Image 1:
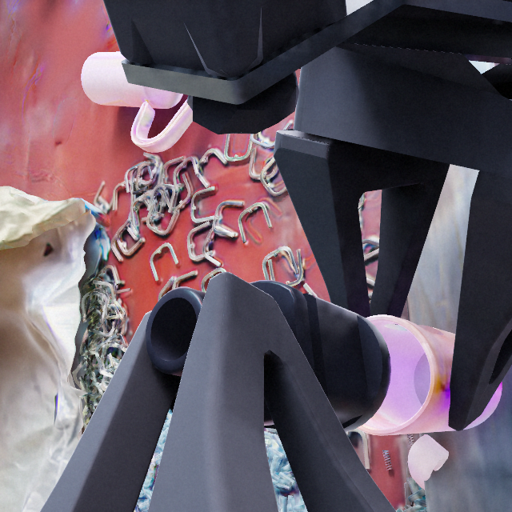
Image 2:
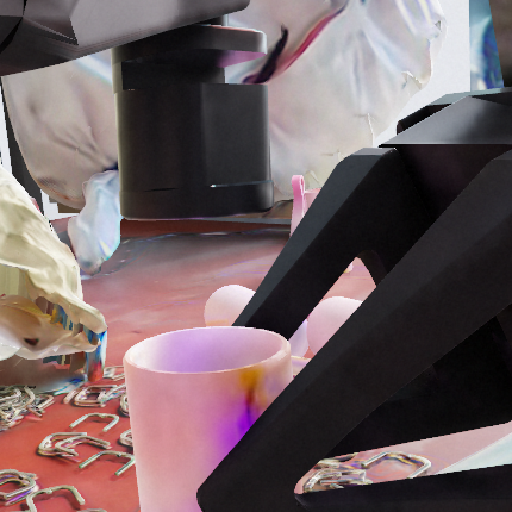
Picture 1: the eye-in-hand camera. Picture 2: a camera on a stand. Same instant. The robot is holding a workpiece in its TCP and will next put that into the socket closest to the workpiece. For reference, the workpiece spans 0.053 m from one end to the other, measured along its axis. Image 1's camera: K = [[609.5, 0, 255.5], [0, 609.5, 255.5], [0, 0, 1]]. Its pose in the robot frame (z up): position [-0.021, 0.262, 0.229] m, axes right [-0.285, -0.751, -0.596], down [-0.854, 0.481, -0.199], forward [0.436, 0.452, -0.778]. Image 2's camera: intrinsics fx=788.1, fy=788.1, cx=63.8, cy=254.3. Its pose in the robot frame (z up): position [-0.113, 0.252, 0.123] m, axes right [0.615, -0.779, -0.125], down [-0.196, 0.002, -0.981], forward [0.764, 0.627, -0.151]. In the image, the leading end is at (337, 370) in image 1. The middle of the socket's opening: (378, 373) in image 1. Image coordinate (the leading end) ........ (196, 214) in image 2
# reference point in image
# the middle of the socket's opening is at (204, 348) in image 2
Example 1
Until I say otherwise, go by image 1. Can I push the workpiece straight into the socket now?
No. Swing the workpiece's rear end 4° toward the bottom of the picture, pivoting on its leading end. Shift the workpiece 2.2 mm away from the viewer. Then push it straight in.
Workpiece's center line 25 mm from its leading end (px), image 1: (272, 354)
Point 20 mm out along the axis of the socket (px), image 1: (341, 369)
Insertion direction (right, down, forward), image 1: [0.60, 0.20, 0.78]
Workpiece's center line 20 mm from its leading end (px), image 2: (190, 102)
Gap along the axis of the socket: 25.7 mm
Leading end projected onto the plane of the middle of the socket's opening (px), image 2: (210, 350)
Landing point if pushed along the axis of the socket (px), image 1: (385, 375)
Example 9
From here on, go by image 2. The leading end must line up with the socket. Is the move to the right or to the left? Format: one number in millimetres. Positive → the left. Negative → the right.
0.9
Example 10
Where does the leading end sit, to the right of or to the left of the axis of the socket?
Right
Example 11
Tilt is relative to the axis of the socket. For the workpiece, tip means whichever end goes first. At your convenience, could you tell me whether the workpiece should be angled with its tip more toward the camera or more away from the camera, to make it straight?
Away
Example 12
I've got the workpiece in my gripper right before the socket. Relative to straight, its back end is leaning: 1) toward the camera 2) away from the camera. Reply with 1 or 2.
2
